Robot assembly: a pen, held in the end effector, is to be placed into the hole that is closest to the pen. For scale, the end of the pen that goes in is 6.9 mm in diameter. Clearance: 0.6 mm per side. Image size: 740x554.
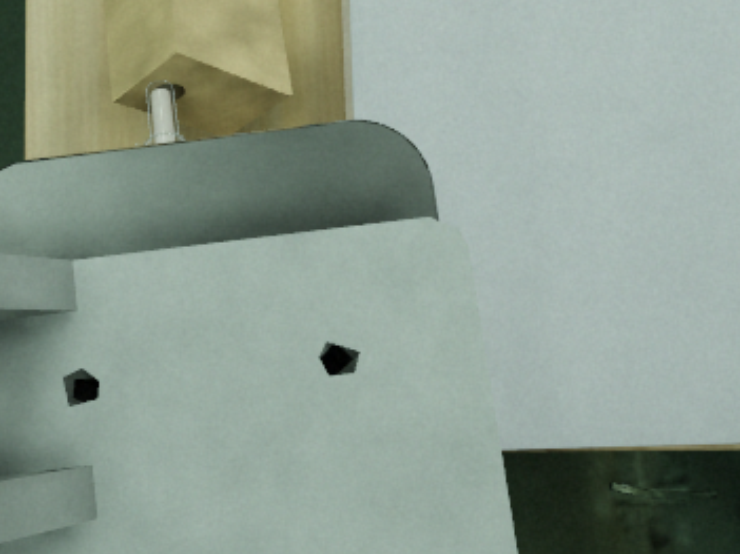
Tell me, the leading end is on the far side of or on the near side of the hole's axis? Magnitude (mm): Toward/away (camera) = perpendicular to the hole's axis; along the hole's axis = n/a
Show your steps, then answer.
Leading end at (159, 86), hole at (168, 92)
Gap along the axis ≈ 0.3 mm
Pushed straight in, it lands at (159, 85)
Its miss has a component of 7.5 px to the near side
Scale that way ≈ 2.14 px/mm
Offset = 7.5 / 2.14 = 3.5 mm
Answer: Near side, 3.5 mm
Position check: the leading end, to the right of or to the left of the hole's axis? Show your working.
Leading end at (159, 86), hole at (168, 92)
Gap along the axis ≈ 0.3 mm
Pushed straight in, it lands at (159, 85)
Its miss has a component of 8.6 px left
Scale that way ≈ 4.05 px/mm
Offset = 8.6 / 4.05 = 2.1 mm
Answer: Left
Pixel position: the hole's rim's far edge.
(169, 101)
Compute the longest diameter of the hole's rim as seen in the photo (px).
33 px
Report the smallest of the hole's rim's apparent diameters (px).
17 px
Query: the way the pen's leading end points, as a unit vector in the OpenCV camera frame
[-0.11, -0.90, 0.41]
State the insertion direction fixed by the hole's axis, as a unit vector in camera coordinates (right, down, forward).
[-0.11, -0.93, 0.34]
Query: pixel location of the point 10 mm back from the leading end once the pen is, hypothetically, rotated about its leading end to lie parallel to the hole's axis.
(163, 122)
